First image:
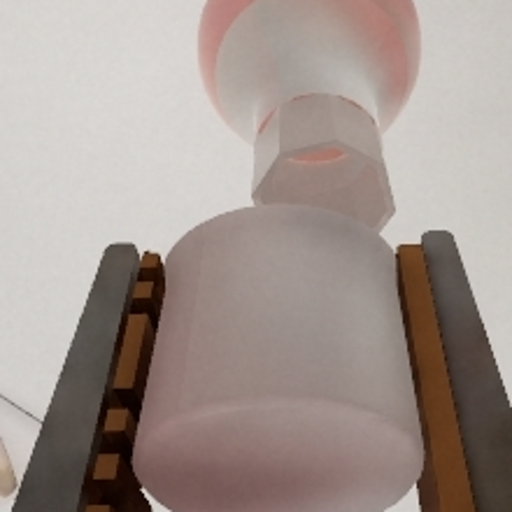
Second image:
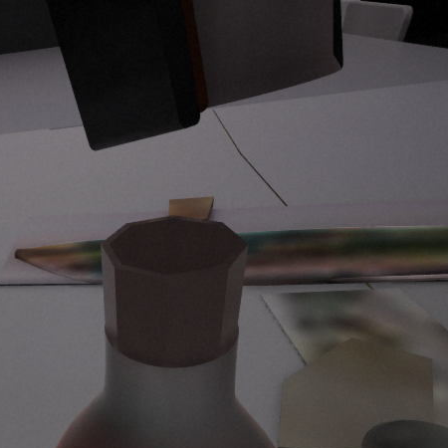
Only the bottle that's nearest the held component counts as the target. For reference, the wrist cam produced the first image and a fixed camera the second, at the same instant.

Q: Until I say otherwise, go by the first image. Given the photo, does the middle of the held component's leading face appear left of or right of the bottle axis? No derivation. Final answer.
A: left

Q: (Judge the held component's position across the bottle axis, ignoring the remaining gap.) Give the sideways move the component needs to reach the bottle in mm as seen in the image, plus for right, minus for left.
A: +6.8 mm

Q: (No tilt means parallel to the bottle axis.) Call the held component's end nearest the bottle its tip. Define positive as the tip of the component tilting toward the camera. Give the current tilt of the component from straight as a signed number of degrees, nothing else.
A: 12

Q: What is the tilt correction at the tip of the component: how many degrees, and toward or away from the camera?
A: 12° away from the camera

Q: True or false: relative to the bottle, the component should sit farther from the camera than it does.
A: True

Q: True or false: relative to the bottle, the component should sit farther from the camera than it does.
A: True

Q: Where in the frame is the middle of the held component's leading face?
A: (282, 288)

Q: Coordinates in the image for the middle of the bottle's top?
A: (324, 203)

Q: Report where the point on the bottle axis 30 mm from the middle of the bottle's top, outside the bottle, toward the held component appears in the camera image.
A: (339, 346)

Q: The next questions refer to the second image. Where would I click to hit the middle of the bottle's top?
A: (172, 243)

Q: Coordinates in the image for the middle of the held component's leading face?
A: (217, 96)

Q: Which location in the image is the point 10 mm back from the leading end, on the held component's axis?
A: (211, 21)

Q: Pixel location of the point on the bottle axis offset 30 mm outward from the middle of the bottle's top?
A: (178, 45)

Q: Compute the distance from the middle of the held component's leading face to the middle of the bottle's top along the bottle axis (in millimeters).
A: 22.2 mm

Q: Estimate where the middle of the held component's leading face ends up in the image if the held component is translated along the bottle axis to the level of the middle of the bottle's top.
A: (207, 232)

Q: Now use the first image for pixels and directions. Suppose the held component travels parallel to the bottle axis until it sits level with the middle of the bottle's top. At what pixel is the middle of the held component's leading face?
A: (282, 193)

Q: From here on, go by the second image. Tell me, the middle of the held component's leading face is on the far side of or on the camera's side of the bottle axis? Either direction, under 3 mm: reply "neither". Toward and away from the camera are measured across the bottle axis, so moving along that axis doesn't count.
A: far side

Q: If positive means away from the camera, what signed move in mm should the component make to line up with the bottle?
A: -4.4 mm
